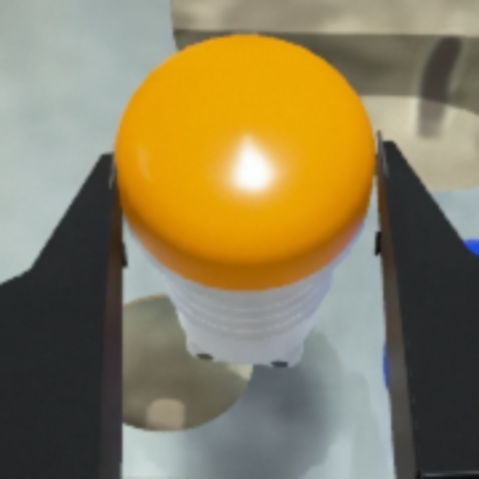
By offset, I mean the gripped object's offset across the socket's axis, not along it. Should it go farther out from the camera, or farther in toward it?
Farther in toward the camera, 2.5 mm.
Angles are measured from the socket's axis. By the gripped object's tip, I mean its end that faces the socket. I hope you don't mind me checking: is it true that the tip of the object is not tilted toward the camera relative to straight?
Yes
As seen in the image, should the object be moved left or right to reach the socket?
Left
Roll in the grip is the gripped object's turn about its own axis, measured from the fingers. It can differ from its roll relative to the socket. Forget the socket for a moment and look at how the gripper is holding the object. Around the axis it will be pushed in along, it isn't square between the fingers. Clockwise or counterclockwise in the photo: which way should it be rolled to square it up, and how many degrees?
counterclockwise, 8 degrees
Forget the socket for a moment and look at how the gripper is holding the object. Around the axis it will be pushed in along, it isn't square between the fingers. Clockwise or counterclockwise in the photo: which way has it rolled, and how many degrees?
clockwise, 8 degrees
